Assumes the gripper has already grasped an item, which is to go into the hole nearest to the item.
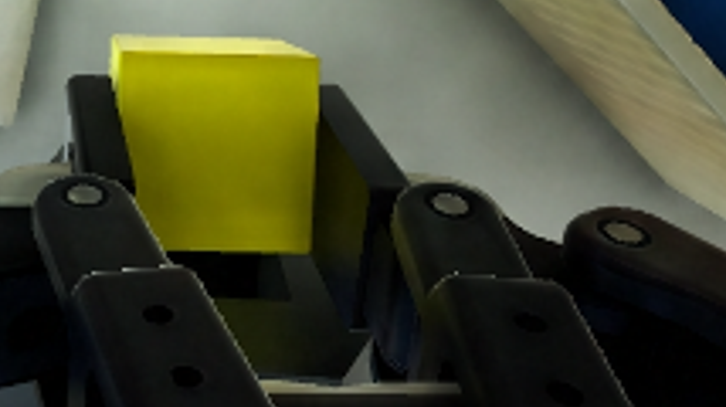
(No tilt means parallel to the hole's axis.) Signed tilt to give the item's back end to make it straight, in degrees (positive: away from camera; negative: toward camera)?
-11.7°

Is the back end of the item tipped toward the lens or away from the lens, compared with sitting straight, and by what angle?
Away from the lens, 11.7°

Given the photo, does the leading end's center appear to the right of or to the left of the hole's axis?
right

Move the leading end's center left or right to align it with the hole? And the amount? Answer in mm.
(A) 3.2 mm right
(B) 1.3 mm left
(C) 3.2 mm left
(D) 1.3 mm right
C

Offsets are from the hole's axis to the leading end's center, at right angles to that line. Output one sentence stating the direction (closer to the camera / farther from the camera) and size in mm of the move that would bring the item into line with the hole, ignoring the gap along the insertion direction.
Move it 6.1 mm farther from the camera.

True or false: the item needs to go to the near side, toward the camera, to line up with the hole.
False

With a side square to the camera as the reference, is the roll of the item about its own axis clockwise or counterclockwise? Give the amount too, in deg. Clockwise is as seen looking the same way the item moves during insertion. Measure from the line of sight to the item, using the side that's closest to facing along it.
counterclockwise, 7.7 degrees

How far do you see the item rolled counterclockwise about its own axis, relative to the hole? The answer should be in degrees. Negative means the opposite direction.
+2.0
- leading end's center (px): (200, 226)
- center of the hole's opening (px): (179, 244)
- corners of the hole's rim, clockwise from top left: (83, 194), (265, 206), (295, 303), (77, 288)
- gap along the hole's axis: 6.7 mm
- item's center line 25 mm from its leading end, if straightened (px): (214, 79)
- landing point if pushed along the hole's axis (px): (197, 263)
